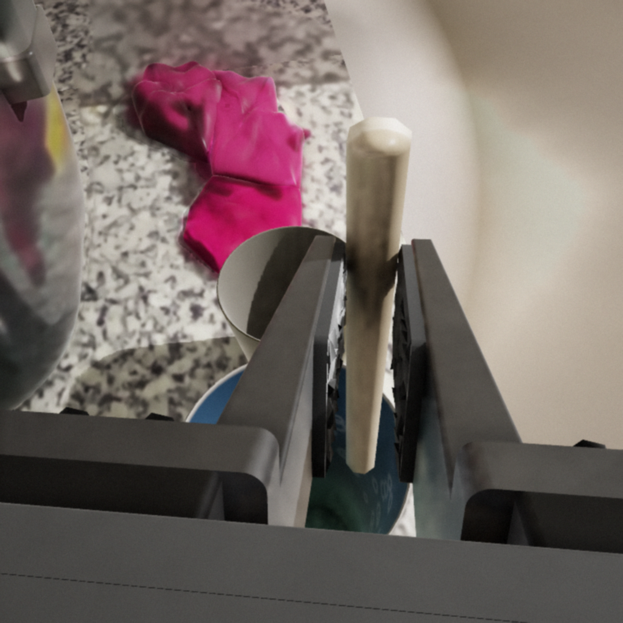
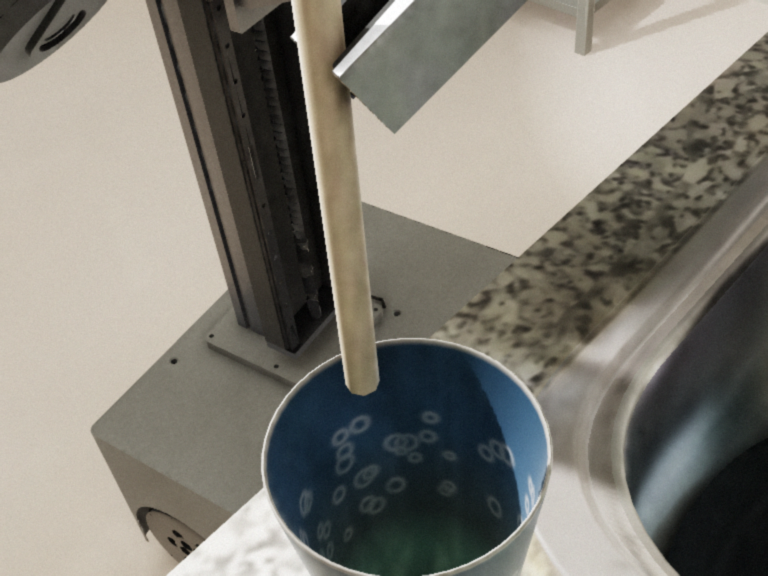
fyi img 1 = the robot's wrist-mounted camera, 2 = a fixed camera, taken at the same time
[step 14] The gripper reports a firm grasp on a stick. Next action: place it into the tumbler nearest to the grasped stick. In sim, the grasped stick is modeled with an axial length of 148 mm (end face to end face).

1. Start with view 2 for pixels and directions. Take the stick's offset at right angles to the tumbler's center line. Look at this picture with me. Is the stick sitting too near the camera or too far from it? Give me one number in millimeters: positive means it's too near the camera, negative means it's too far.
-23 mm

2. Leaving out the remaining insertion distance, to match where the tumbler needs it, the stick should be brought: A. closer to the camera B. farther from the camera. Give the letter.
A

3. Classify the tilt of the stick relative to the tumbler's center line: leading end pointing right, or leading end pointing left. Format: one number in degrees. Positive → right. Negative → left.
-1

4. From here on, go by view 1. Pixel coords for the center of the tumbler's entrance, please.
[291, 457]

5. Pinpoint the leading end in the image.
[360, 459]

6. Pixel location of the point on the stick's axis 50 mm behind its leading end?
[364, 400]

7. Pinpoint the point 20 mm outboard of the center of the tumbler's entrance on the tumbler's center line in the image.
[288, 436]

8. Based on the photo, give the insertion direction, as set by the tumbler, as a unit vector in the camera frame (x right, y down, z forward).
[0.03, 0.57, 0.82]

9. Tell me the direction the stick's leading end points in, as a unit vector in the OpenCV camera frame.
[0.05, 0.55, 0.83]

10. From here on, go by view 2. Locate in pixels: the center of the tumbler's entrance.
[405, 446]

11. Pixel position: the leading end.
[362, 382]

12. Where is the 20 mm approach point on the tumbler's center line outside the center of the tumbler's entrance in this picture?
[400, 406]

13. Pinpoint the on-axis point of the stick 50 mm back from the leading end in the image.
[349, 271]

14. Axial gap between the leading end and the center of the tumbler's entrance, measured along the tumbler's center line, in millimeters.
5 mm

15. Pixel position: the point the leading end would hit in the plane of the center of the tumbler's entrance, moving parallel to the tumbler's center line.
[364, 392]

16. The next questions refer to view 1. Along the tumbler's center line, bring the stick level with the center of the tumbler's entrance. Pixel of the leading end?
[360, 464]

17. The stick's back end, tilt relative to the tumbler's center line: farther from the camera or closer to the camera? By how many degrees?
Closer, 1 degree
